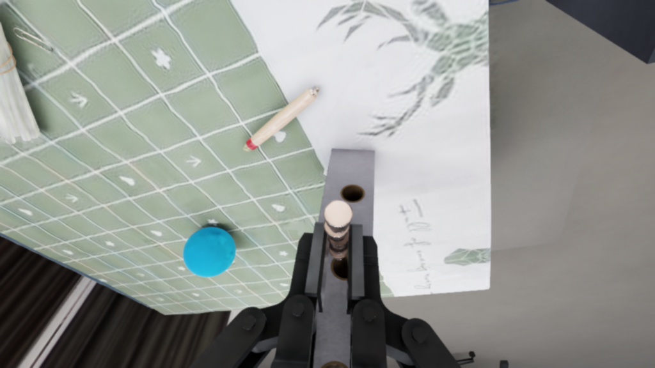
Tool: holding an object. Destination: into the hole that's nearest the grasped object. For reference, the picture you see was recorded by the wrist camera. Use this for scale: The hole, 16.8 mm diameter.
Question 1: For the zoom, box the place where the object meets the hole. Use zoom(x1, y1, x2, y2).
zoom(300, 190, 400, 290)
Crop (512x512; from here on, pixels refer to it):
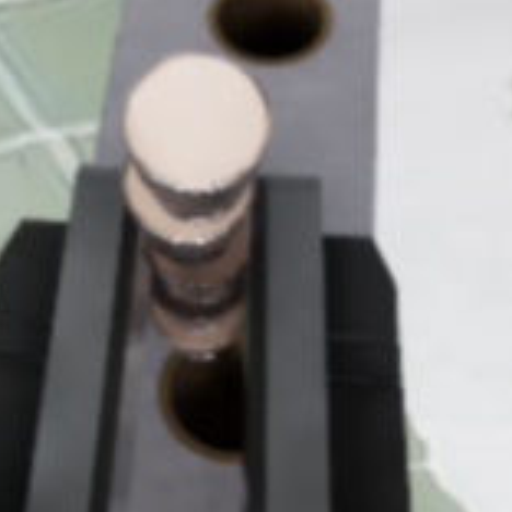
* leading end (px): (200, 328)
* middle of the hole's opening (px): (234, 390)
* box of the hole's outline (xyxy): [168, 331, 301, 453]
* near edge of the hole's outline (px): (236, 453)
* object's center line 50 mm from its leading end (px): (195, 220)
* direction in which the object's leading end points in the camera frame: [0.05, 0.43, 0.90]
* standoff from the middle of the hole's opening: 8.6 mm
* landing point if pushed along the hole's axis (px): (201, 362)
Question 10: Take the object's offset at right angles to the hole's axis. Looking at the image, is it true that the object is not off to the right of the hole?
Yes
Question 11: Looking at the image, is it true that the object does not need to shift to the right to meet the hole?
No
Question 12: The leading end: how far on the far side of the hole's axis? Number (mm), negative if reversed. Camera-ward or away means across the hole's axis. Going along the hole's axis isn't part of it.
4.0
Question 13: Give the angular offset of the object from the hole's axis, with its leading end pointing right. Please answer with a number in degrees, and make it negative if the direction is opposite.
0
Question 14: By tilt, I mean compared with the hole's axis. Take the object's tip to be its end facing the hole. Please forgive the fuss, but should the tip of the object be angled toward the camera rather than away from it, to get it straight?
Yes
